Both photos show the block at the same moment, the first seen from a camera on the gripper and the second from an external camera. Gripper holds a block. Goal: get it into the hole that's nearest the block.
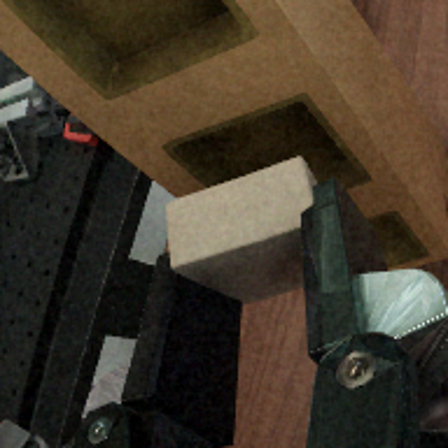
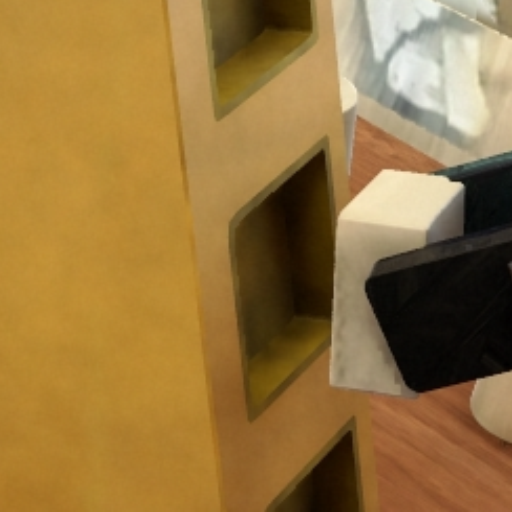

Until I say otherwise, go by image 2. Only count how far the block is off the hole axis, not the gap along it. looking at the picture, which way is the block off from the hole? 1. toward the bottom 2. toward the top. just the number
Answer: 2

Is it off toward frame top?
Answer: Yes

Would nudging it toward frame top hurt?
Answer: Yes

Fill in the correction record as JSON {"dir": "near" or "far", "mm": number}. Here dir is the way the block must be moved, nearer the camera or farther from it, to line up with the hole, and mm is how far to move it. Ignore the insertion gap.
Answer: {"dir": "far", "mm": 2.5}

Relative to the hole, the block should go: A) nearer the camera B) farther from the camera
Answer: B

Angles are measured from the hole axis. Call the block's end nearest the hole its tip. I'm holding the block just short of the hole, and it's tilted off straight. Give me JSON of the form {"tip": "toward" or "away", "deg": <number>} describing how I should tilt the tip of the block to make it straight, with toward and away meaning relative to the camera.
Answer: {"tip": "away", "deg": 12}

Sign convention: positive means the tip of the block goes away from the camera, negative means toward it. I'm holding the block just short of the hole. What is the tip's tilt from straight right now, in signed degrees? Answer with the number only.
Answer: -12
